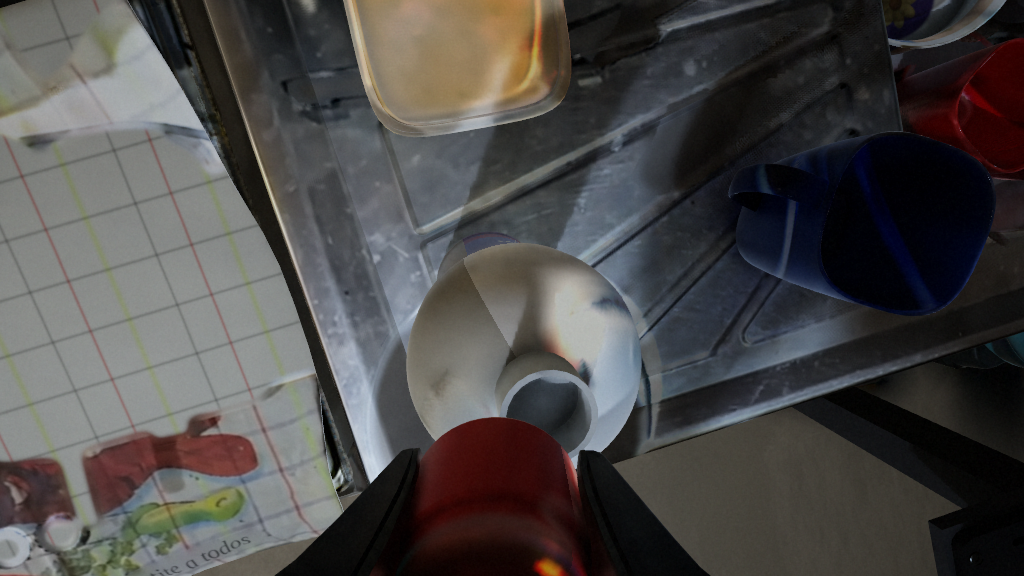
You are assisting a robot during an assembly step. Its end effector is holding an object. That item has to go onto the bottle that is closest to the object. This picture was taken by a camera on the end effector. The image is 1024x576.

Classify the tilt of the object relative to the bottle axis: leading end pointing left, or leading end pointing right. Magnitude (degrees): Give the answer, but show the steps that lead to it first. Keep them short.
Leading end at (496, 487)
20 mm back along its center line: (494, 572)
If it were straight, that would be at (507, 561)
The difference has a component of 15.8 px left
At about 7.34 px/mm, that's 15.8 / 7.34 = 2.2 mm
Its tail end leans asin(2.2 / 20) = 6° that way, so its leading end points right
=> 6° right

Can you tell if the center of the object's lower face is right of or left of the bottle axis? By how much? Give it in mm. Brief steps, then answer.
Leading end at (496, 487), bottle at (549, 418)
Gap along the axis ≈ 27.2 mm
Pushed straight on, it lands at (487, 426)
Its miss has a component of 61.3 px left
Scale that way ≈ 4.49 px/mm
Offset = 61.3 / 4.49 = 13.7 mm
=> 13.7 mm left

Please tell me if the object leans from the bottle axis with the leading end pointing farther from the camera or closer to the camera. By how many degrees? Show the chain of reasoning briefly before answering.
Leading end at (496, 487)
20 mm back along its center line: (494, 572)
If it were straight, that would be at (507, 561)
The difference has a component of 7.0 px farther from the camera
At about 6.6 px/mm, that's 7.0 / 6.6 = 1.1 mm
Its tail end leans asin(1.1 / 20) = 3° that way, so its leading end points closer to the camera
=> 3° closer

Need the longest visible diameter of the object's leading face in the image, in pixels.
162

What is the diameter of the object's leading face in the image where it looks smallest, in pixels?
143
